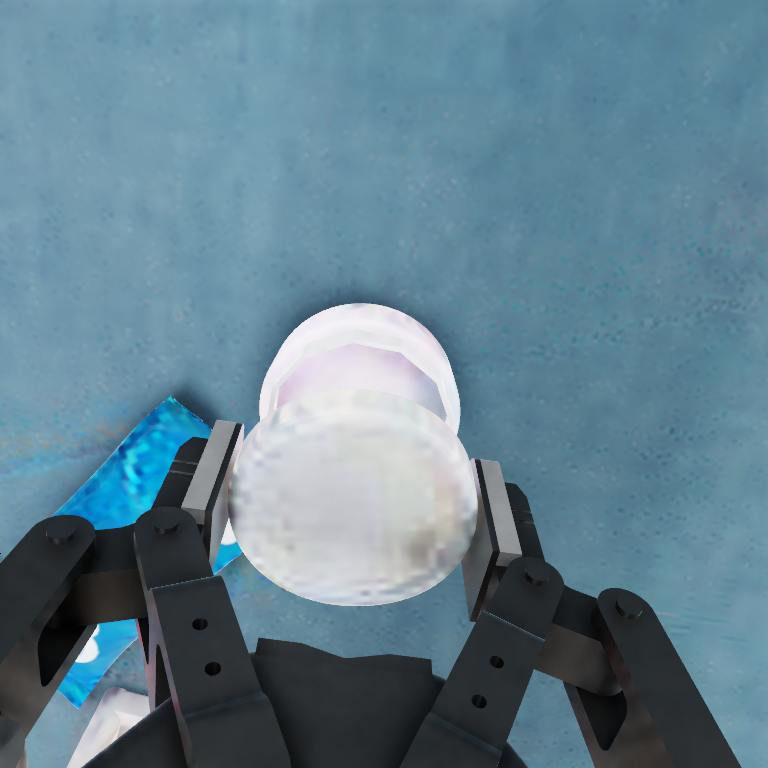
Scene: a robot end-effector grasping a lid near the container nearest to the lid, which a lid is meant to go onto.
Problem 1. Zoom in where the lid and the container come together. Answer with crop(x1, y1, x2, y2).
crop(140, 270, 550, 680)
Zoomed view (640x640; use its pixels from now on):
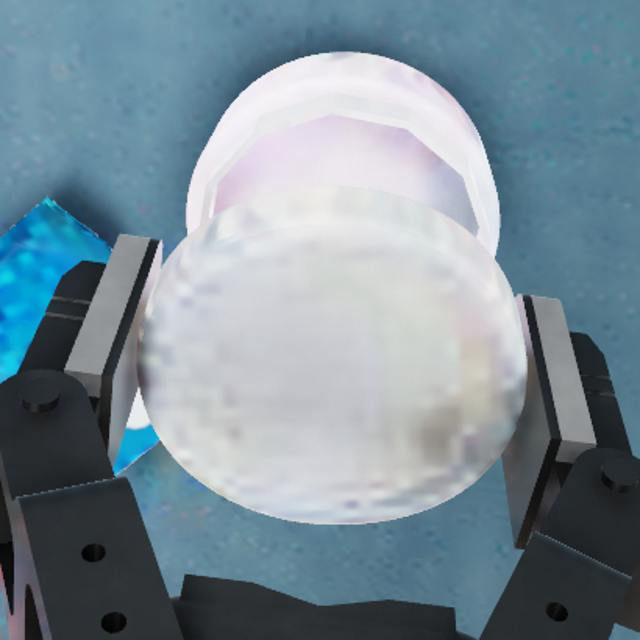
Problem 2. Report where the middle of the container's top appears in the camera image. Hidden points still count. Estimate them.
(342, 246)
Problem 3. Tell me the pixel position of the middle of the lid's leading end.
(334, 347)
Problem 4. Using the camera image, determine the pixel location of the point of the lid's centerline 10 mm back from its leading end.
(331, 389)
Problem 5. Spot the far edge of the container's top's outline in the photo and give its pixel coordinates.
(329, 371)
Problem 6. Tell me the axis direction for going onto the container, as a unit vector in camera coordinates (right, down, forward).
[0.01, -0.38, 0.92]
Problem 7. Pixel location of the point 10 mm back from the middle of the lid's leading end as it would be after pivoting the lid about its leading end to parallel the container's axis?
(331, 382)
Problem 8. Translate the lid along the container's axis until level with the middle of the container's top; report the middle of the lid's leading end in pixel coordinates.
(343, 260)
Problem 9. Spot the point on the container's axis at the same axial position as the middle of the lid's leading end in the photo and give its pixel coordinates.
(333, 331)
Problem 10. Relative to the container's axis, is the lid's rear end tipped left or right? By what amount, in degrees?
1° right
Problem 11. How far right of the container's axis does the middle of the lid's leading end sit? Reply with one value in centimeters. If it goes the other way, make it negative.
0.04
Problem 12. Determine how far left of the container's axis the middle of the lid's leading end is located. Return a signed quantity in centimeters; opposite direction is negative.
-0.04
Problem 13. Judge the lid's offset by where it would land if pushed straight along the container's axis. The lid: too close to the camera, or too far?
Too far
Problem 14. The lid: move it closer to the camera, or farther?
Closer
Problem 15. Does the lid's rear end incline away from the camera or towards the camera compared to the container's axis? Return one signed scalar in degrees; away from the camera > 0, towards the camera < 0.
7
